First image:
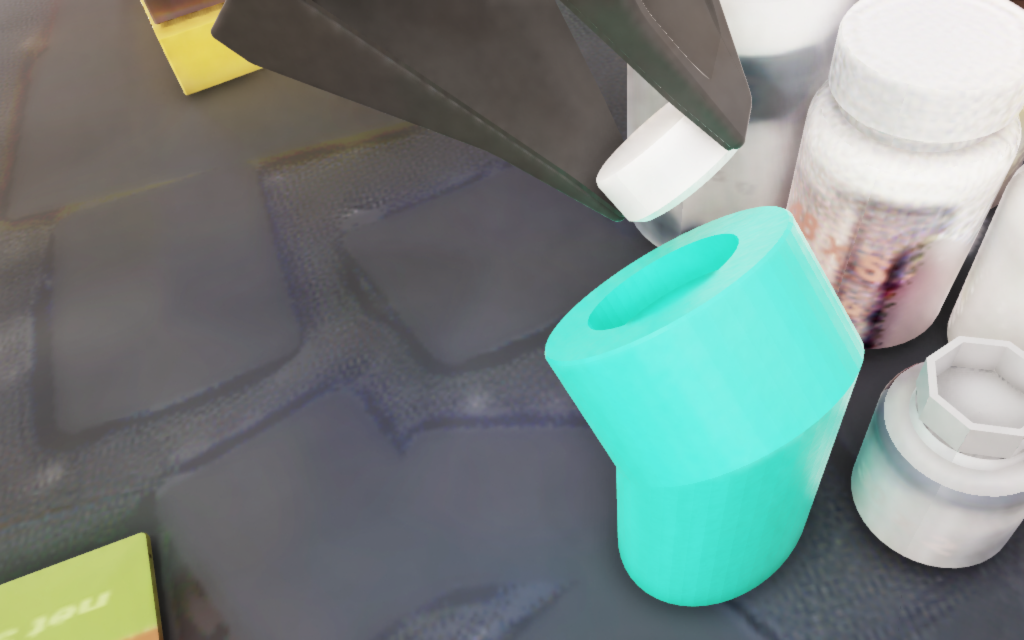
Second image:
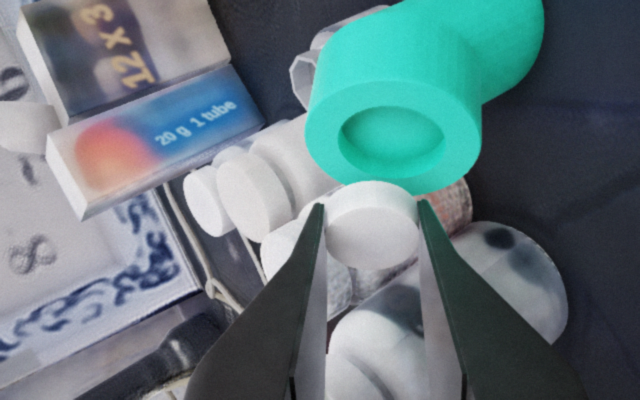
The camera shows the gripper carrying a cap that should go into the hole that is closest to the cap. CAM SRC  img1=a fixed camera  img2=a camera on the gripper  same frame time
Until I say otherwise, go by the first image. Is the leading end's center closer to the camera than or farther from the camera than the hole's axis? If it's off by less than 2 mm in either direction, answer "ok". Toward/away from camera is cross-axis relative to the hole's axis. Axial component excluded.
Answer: Farther

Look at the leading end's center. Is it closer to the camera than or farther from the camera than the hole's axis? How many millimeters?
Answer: Farther, 10 mm

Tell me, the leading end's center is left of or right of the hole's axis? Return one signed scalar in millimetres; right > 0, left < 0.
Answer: 14

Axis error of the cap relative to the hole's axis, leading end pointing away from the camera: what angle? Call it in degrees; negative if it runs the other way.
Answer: 1

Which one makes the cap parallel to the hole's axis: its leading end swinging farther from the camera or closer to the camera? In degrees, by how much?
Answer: Closer, 1 deg

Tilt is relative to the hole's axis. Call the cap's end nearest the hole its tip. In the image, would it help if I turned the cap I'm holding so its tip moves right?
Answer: No

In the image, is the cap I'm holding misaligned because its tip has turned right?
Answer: Yes

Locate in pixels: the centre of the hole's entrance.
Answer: [660, 280]

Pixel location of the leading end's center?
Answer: [691, 175]

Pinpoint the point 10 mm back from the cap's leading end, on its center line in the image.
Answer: [655, 133]

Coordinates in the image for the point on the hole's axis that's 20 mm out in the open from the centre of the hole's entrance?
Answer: [601, 183]

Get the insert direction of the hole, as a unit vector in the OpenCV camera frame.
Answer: [0.54, 0.82, 0.21]

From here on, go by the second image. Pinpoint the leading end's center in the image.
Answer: [370, 211]

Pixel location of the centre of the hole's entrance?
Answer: [391, 144]

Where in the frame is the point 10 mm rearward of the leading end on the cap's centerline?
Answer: [371, 237]

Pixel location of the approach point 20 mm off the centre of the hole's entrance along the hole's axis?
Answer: [385, 202]

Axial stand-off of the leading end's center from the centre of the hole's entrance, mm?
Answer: 11 mm

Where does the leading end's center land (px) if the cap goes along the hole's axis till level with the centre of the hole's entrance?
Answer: [373, 179]

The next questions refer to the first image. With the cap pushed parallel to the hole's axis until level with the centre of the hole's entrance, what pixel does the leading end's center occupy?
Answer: [722, 229]
